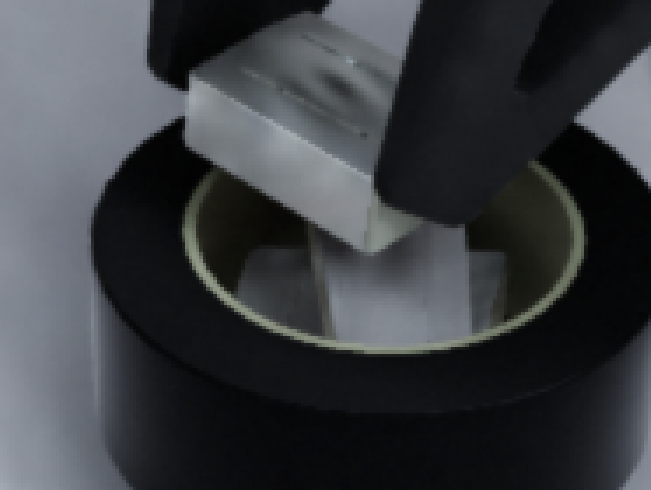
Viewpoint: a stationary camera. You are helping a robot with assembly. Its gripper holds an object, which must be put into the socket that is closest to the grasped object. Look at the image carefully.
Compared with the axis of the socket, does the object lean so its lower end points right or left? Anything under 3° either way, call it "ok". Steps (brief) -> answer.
Lower end at (329, 162)
10 mm back along its center line: (340, 75)
If it were straight, that would be at (332, 78)
The difference has a component of 8.6 px right
At about 10.35 px/mm, that's 8.6 / 10.35 = 0.8 mm
Its top leans asin(0.8 / 10) = 5° that way, so its lower end points left
Answer: Left
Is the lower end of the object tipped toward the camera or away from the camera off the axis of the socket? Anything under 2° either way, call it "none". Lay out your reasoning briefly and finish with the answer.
If it were straight, the object would be seen about 55° from end-on
It's seen about 60° from end-on
Its top leans 60 - 55 = 5° away from the camera, so its lower end points toward the camera
Answer: Toward
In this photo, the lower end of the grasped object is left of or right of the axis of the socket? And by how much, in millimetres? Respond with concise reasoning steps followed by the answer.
Lower end at (329, 162), socket at (386, 225)
Gap along the axis ≈ 3.9 mm
Pushed straight in, it lands at (328, 194)
Its miss has a component of 59.7 px left
Scale that way ≈ 10.1 px/mm
Offset = 59.7 / 10.1 = 5.9 mm
Answer: Left, 5.9 mm
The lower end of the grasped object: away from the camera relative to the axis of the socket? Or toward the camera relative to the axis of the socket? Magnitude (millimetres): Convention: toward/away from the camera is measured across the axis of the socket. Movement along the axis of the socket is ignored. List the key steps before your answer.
Lower end at (329, 162), socket at (386, 225)
Gap along the axis ≈ 3.9 mm
Pushed straight in, it lands at (328, 194)
Its miss has a component of 29.2 px away from the camera
Scale that way ≈ 5.89 px/mm
Offset = 29.2 / 5.89 = 5.0 mm
Answer: Away, 5.0 mm
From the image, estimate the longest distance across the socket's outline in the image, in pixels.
378 px
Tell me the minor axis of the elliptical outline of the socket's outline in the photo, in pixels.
222 px
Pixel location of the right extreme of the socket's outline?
(574, 231)
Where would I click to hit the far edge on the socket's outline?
(389, 120)
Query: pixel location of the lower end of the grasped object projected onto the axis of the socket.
(388, 193)
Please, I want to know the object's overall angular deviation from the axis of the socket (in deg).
7°
